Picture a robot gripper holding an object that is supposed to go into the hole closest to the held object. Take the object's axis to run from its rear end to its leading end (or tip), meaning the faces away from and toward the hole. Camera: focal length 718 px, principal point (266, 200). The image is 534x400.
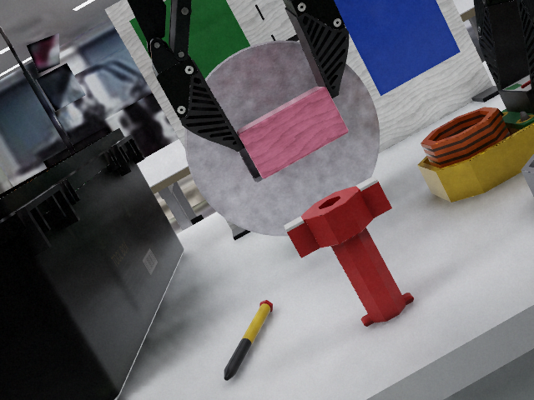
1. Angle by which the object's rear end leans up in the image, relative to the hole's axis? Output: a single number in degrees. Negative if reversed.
+1
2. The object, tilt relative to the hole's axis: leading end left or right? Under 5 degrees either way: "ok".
ok
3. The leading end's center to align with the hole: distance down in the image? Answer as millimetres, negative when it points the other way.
+10.2
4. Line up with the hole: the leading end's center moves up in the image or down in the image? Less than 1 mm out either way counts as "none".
down
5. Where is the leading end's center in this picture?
(288, 129)
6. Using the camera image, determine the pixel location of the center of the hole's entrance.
(283, 140)
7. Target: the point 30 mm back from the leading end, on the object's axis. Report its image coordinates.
(293, 132)
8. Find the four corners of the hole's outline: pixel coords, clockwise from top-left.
(232, 141), (311, 97), (333, 140), (255, 183)
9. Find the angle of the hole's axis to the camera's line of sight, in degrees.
8 degrees
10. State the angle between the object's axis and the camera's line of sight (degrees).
8 degrees
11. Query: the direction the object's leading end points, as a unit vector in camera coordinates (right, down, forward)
[-0.09, -0.16, 0.98]
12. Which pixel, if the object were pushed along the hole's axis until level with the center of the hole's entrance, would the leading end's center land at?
(284, 126)
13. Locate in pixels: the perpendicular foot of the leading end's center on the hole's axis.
(287, 144)
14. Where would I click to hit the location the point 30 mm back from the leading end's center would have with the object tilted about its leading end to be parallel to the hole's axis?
(293, 133)
